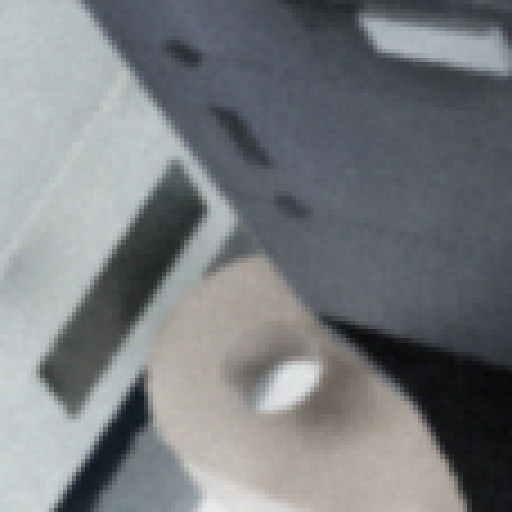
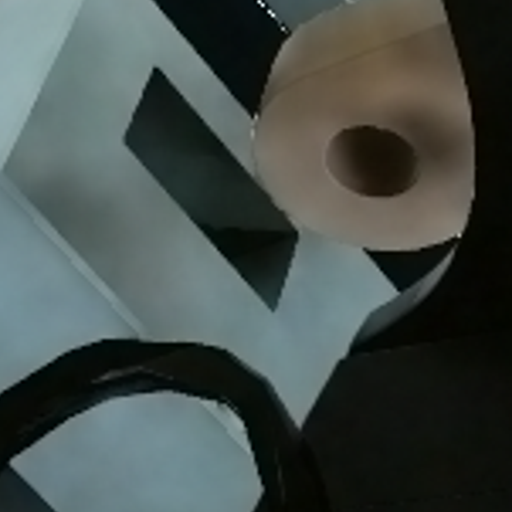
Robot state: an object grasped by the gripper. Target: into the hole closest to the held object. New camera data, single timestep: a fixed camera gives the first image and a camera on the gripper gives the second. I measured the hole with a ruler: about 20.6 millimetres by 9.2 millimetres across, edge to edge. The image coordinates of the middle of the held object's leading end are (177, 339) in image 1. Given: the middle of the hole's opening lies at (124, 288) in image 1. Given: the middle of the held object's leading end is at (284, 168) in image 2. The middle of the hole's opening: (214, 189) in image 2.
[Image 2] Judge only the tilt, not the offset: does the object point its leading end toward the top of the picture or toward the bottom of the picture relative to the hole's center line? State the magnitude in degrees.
down, 1°
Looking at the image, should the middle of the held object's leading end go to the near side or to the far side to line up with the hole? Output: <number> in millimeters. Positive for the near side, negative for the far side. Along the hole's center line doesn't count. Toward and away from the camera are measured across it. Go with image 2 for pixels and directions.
2.1
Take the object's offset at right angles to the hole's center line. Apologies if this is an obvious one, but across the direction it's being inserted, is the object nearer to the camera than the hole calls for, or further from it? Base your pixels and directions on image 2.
further
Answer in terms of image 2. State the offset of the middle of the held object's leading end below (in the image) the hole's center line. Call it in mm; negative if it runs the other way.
0.5
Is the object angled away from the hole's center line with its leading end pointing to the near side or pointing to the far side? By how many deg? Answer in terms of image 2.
0°
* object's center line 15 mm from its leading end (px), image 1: (346, 413)
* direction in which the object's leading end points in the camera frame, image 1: [-0.73, -0.37, 0.57]
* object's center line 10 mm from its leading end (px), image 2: (385, 126)
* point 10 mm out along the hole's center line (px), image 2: (313, 150)
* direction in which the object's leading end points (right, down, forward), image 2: [-0.83, 0.40, 0.39]
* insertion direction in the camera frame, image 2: [-0.83, 0.39, 0.40]
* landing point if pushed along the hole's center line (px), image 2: (230, 189)
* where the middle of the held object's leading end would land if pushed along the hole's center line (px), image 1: (119, 313)
